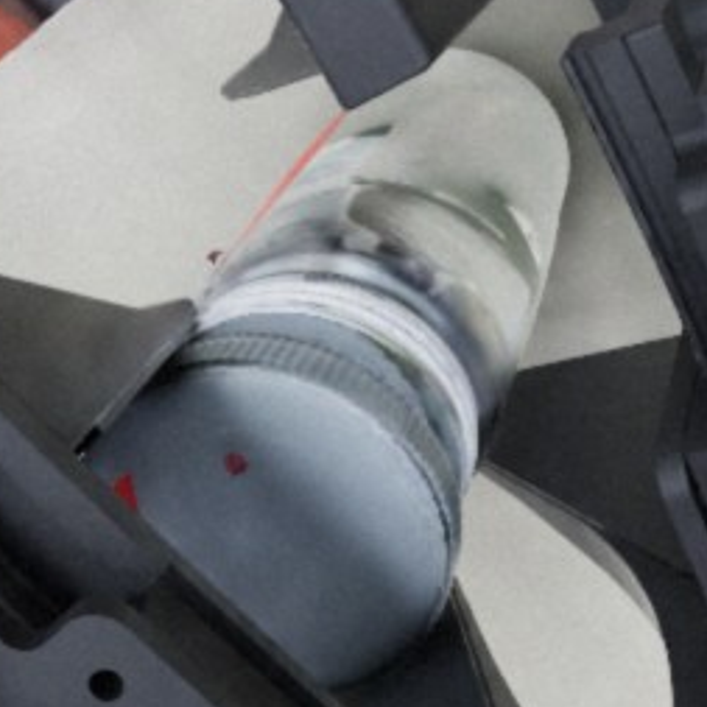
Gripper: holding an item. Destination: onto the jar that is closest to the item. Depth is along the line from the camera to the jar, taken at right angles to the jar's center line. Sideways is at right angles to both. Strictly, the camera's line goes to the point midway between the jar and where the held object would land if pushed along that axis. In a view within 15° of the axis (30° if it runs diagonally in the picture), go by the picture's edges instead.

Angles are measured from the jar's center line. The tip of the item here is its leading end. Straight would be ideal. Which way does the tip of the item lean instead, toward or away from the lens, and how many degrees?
Away from the lens, 10°
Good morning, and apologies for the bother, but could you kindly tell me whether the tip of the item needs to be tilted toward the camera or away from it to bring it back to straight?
Toward
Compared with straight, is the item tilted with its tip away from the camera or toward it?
It's tilted with its tip away from the camera.
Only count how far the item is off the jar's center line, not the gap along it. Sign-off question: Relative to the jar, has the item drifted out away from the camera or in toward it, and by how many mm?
Out away from the camera, 6 mm
